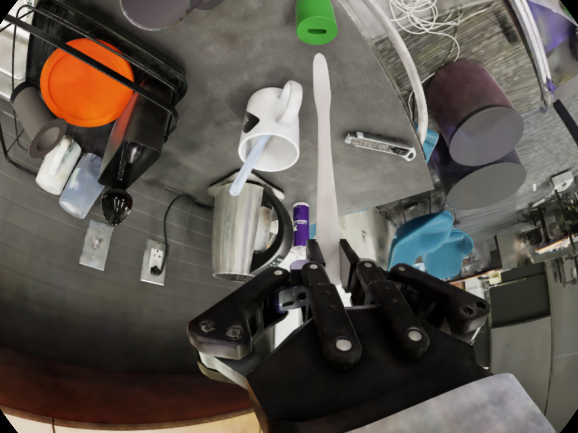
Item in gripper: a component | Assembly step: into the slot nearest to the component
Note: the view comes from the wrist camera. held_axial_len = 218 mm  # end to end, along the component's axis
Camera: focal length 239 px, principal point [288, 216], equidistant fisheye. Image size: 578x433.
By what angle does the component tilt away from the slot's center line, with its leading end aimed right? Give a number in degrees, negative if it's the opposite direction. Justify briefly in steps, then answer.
Leading end at [319, 53]
50 mm back along its center line: [322, 86]
If it were straight, that would be at [322, 91]
The difference has a component of 0.1 px left
At about 1.09 px/mm, that's 0.1 / 1.09 = 0.1 mm
Its tail end leans asin(0.1 / 50) = 0° that way
Final answer: 0

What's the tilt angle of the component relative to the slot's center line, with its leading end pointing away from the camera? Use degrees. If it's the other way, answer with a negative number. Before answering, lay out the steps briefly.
If it were straight, the component would be seen about 46° from end-on
It's seen about 37° from end-on
Its tail end leans 46 - 37 = 9° towards the camera, so its leading end points away from the camera
Final answer: 9

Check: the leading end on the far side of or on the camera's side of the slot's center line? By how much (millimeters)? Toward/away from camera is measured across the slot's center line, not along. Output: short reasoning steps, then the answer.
Leading end at [319, 53], slot at [316, 31]
Gap along the axis ≈ 32.4 mm
Pushed straight in, it lands at [317, 34]
Its miss has a component of 2.7 px away from the camera
Scale that way ≈ 0.63 px/mm
Offset = 2.7 / 0.63 = 4.3 mm
Final answer: far side, 4.3 mm
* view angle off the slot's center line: 41°
